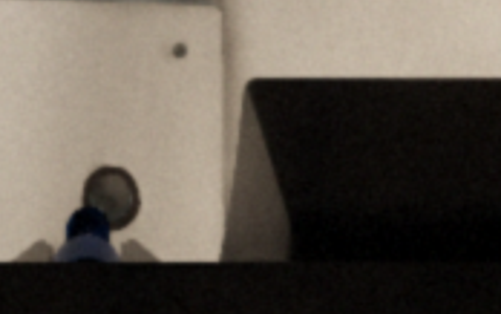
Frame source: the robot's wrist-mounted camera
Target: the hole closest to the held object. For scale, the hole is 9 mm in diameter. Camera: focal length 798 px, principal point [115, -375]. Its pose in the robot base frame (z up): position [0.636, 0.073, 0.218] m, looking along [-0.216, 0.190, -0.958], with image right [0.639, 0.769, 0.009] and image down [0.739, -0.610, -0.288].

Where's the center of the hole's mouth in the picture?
[111, 198]

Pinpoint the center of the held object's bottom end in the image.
[87, 230]

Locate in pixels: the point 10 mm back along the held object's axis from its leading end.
[87, 257]

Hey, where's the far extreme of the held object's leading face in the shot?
[87, 256]

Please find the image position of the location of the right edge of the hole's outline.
[132, 198]

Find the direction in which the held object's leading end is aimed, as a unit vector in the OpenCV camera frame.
[-0.02, 0.27, 0.96]

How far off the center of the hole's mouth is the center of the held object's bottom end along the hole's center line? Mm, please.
31.6 mm

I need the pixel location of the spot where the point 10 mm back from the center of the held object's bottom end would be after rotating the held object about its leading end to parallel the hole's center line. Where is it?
[86, 255]

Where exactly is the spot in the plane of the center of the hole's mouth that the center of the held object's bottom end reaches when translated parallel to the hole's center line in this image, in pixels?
[91, 167]

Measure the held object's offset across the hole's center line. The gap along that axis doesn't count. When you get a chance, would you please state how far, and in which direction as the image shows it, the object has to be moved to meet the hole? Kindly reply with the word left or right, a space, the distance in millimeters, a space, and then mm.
right 4.5 mm

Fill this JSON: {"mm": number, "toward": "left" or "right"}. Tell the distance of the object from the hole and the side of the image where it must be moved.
{"mm": 4.5, "toward": "right"}

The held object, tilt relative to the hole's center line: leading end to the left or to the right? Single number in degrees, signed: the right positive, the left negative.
-1

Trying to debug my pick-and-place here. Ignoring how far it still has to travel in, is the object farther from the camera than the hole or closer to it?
Closer

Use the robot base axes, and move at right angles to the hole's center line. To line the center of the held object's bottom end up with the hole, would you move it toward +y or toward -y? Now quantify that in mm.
0.4 mm -y

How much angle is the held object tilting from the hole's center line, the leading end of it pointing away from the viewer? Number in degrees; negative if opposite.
-1

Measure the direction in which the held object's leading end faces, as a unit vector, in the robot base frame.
[-0.02, 0.01, -1.00]

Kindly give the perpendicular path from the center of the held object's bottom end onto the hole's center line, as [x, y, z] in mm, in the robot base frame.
[7.3, -0.4, 0.0]
